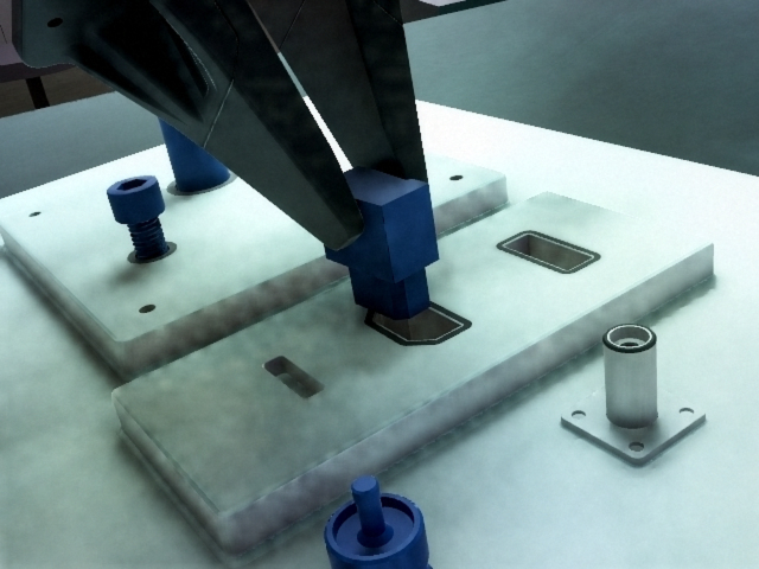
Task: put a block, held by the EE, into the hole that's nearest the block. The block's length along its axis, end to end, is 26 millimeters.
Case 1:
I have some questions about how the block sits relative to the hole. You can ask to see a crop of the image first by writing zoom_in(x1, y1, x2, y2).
zoom_in(290, 120, 520, 350)
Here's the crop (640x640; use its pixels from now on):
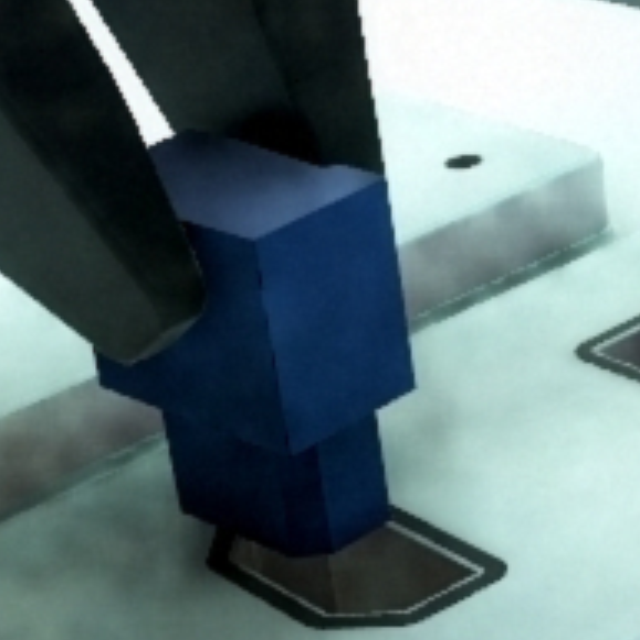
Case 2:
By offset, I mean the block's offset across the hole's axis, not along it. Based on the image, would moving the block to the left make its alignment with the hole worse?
Yes
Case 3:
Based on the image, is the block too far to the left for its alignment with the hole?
Yes
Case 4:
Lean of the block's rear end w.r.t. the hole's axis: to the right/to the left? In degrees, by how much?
0°
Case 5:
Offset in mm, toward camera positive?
-8 mm
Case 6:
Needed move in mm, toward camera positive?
8 mm
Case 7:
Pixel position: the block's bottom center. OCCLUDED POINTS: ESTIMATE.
[275, 511]
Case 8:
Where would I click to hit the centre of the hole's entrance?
[338, 555]
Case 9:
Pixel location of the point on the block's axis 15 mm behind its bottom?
[244, 327]
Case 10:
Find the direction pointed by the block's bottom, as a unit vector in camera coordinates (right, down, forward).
[0.15, 0.88, 0.45]
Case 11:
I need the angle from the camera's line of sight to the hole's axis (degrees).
60
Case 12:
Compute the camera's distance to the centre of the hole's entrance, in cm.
17.4 cm
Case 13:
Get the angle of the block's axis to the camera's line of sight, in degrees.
62
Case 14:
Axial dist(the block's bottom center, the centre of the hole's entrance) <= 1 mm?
yes
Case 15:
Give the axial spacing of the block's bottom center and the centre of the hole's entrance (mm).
0
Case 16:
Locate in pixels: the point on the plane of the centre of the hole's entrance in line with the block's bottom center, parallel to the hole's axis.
[276, 514]
